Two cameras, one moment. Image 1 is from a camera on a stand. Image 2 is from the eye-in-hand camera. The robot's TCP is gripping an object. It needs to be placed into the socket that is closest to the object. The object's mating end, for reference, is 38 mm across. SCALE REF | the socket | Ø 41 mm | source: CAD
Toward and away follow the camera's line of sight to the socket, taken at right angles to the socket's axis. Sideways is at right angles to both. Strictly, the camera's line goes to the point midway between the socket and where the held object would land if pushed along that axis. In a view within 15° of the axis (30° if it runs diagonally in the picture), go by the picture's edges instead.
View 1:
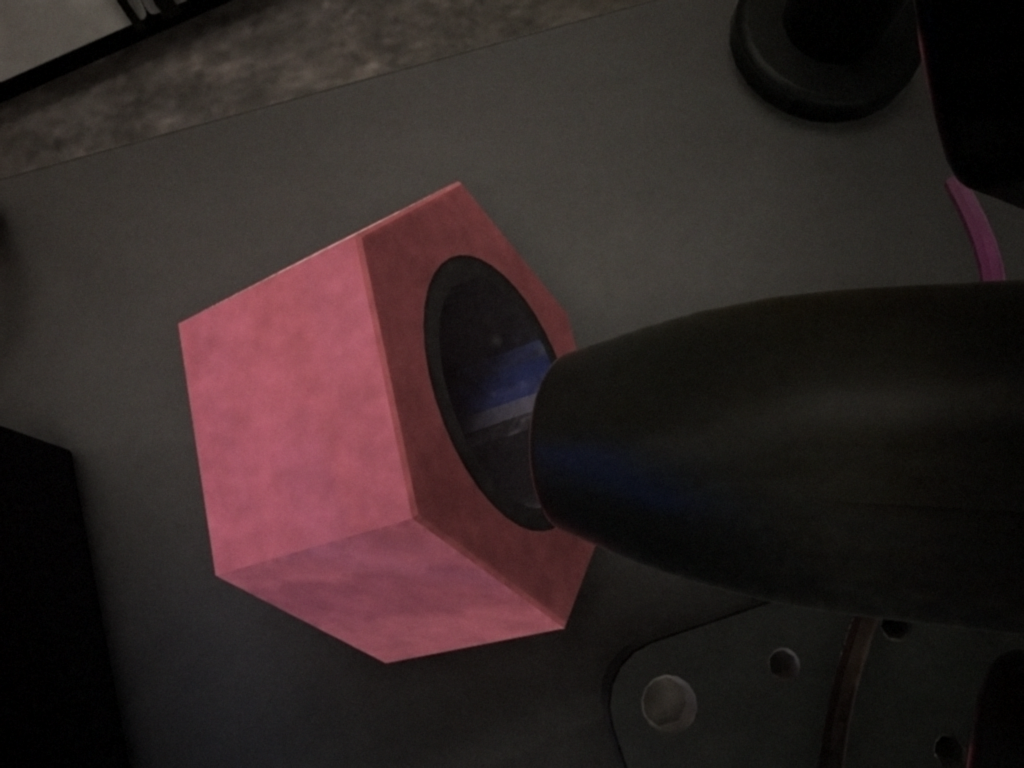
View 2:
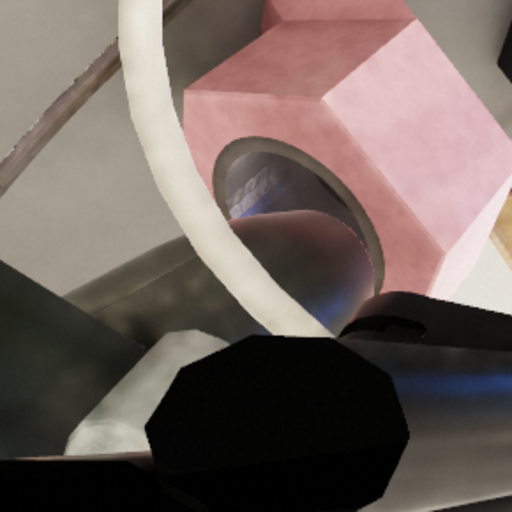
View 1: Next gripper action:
Swing the object's tail end 17° toward the top of the picture and 2° away from the viewer, pivoting on its leading end. Move the object 1.0 cm toward the top of the picture and 1.8 cm away from the viewer. Then slide it straight in.
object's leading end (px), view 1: [561, 441]
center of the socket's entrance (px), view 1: [510, 389]
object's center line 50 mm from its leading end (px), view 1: [960, 454]
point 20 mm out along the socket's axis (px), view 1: [616, 352]
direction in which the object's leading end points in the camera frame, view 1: [-0.89, 0.00, 0.46]
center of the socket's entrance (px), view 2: [294, 228]
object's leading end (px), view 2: [323, 266]
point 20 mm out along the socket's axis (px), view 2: [238, 282]
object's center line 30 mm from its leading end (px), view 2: [233, 333]
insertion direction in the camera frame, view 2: [0.56, -0.54, 0.63]
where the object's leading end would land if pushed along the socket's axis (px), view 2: [360, 227]
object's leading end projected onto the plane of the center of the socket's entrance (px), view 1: [481, 466]
